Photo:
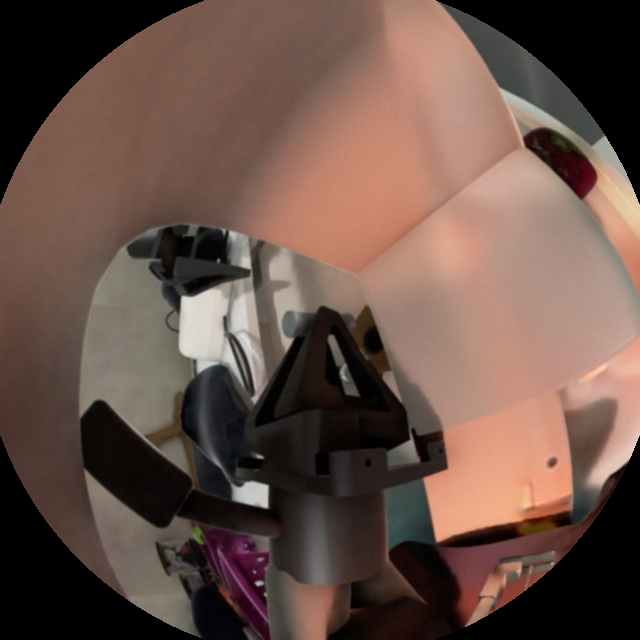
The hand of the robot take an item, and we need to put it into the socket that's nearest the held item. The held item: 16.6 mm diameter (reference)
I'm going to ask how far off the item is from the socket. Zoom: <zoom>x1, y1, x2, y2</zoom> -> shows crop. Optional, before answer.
<zoom>270, 250, 410, 390</zoom>
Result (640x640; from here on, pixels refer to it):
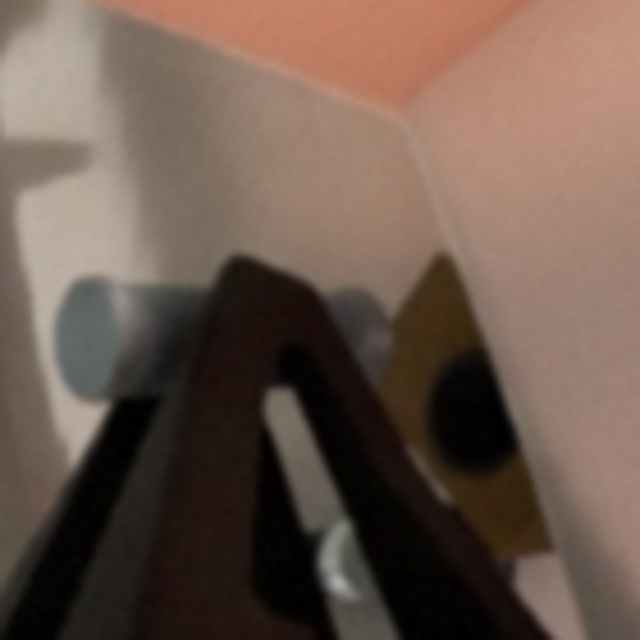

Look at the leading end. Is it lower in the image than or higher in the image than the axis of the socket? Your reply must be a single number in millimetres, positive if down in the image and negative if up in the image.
-10.6

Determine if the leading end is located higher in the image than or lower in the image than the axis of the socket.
Higher

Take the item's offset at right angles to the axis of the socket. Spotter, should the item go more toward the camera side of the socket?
Yes

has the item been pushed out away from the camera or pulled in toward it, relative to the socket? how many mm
pushed out away from the camera, 2.0 mm

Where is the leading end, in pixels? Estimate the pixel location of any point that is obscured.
(354, 339)

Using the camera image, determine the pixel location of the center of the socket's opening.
(474, 413)

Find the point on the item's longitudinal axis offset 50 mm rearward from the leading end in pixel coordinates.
(86, 339)

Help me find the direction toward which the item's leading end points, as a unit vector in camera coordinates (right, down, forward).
[0.76, 0.01, 0.65]

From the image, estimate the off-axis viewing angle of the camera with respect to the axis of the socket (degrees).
36°

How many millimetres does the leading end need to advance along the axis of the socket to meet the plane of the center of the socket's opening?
31.0 mm

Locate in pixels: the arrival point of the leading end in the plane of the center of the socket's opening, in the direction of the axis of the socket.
(471, 353)

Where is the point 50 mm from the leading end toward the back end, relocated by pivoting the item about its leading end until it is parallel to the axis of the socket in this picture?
(85, 307)
